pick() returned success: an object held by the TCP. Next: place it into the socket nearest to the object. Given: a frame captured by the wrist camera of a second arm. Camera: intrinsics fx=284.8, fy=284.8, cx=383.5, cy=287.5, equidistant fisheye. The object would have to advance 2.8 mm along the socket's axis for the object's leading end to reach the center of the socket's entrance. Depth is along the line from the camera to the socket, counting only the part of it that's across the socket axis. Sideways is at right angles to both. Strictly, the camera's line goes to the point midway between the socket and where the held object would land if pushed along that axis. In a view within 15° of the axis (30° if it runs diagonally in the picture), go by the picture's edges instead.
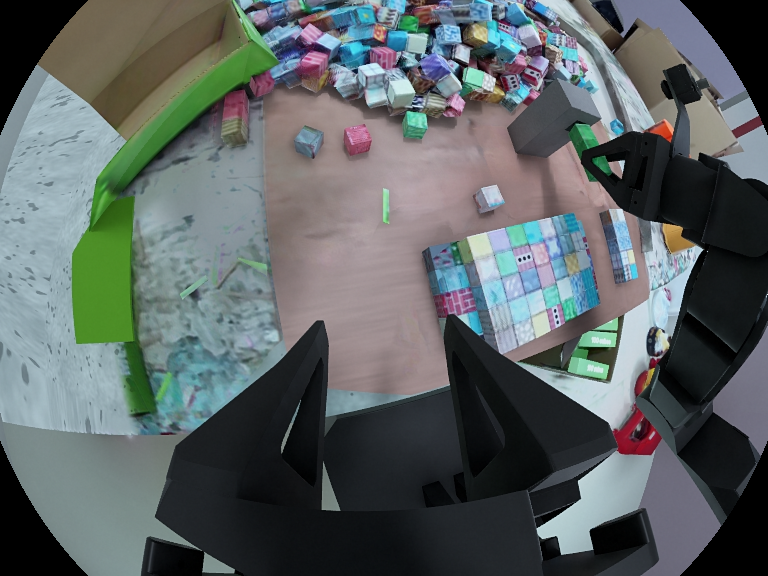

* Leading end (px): [578, 129]
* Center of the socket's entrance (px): [576, 127]
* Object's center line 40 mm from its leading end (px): [593, 160]
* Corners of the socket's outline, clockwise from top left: [564, 130], [577, 120], [589, 124], [576, 133]
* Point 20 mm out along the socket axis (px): [583, 142]
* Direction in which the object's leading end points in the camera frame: [-0.14, -0.98, 0.16]
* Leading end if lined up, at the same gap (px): [577, 129]
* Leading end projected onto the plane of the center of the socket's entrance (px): [577, 127]

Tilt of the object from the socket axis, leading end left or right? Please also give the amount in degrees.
Left, 4.2°

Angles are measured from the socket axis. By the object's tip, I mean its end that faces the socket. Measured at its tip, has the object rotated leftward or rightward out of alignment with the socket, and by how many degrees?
Leftward, 4.2°

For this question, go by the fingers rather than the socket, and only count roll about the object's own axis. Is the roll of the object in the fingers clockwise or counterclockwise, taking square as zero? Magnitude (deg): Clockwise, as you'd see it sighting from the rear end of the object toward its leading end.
Unclear from this view: probably between 1.0° counterclockwise and 29.0° counterclockwise. I'd look again from closer, or from another side.

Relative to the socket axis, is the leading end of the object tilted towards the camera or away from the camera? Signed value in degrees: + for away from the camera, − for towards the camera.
+3.6

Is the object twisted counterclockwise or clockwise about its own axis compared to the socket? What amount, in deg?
Can't tell exactly from this view: probably between 0.0° and 28.0° counterclockwise. I'd look again from closer, or from another side.

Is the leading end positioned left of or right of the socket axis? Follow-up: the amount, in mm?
Right, 1 mm
